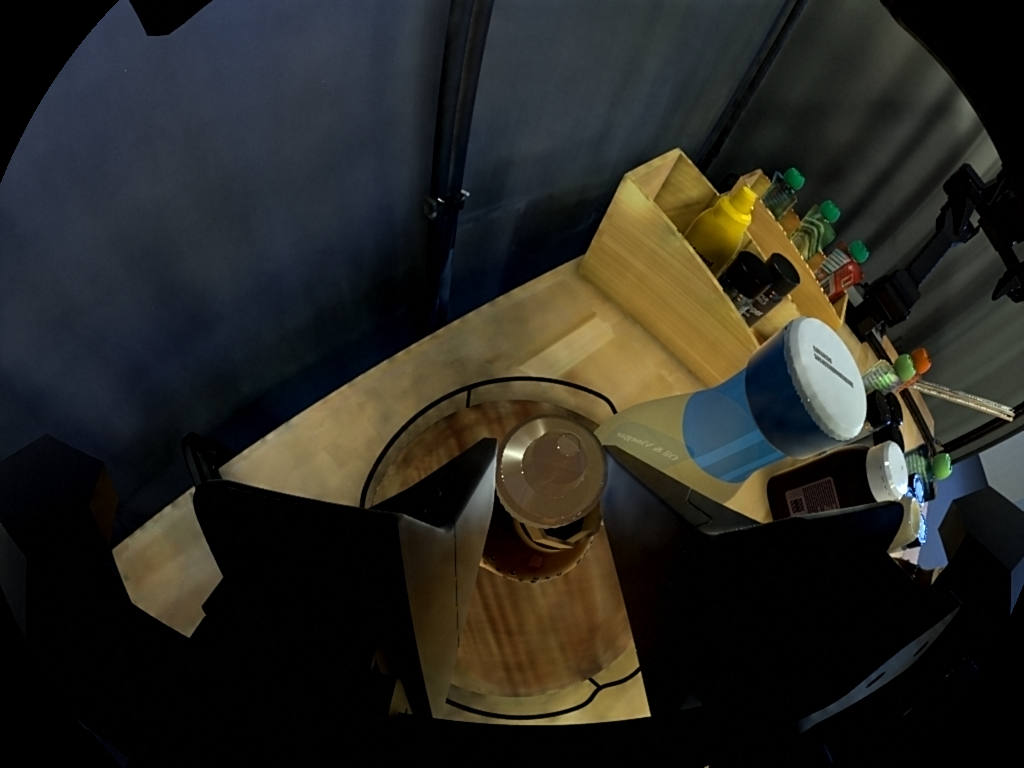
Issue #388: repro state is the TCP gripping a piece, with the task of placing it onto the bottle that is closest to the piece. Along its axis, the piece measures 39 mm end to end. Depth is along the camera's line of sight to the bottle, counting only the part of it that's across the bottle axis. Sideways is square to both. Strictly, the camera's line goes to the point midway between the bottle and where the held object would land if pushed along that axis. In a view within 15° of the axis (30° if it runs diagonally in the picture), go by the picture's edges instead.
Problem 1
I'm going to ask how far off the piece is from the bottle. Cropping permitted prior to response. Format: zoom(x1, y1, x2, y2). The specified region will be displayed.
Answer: zoom(390, 350, 630, 590)
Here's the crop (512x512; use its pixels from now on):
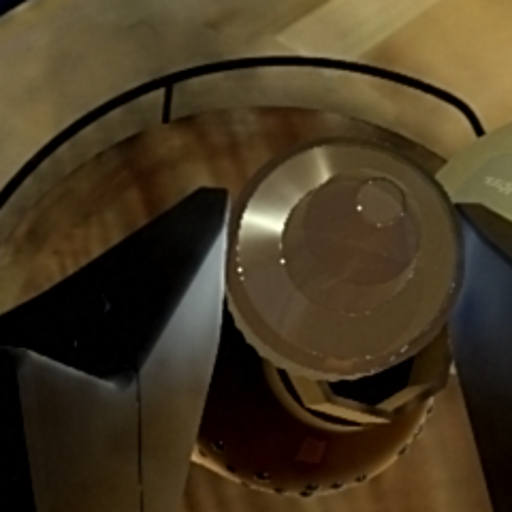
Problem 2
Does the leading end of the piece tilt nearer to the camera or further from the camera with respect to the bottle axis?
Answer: Further
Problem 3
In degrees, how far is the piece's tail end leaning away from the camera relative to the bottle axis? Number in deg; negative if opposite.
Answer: -9
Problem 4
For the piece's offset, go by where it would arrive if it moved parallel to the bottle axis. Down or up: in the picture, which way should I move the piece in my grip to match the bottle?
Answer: down
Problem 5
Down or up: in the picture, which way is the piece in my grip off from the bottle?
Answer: up
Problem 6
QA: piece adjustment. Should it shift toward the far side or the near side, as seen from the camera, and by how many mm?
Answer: Far side, 3.1 mm
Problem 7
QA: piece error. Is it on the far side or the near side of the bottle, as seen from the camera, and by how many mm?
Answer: Near side, 3.1 mm
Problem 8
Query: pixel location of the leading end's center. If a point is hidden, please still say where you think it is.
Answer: x=332, y=273
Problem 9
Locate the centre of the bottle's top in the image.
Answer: x=380, y=335
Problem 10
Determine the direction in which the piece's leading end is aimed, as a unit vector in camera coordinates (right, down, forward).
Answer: [-0.03, 0.41, 0.91]
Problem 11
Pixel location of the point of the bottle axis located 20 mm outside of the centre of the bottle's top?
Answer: x=435, y=313
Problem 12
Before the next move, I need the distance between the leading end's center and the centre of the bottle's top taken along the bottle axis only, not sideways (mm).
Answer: 2.8 mm
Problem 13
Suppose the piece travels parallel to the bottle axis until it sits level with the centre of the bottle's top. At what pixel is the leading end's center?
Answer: x=326, y=277
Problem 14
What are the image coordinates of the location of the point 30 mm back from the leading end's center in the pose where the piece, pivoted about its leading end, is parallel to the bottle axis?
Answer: x=409, y=217
